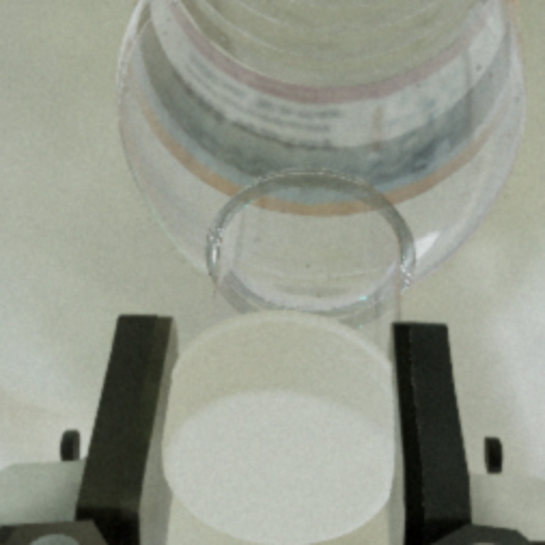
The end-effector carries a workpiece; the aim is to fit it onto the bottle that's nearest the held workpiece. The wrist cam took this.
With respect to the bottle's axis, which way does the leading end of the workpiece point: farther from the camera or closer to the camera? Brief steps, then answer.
If it were straight, the workpiece would be seen about 47° from end-on
It's seen about 44° from end-on
Its tail end leans 47 - 44 = 3° closer to the camera, so its leading end points farther from the camera
Answer: farther

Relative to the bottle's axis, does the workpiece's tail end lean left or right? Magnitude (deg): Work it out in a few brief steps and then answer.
Leading end at [285, 399]
10 mm back along its center line: [279, 457]
If it were straight, that would be at [280, 461]
The difference has a component of 1.1 px left
At about 8.5 px/mm, that's 1.1 / 8.5 = 0.1 mm
Its tail end leans asin(0.1 / 10) = 1° that way, so its leading end points right
Answer: left, 1°
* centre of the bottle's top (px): [309, 264]
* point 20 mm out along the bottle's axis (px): [301, 369]
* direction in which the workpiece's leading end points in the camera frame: [0.06, -0.67, 0.74]

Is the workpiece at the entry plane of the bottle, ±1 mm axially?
no
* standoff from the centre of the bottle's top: 25.3 mm
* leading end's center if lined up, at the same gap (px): [299, 400]
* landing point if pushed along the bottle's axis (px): [296, 263]
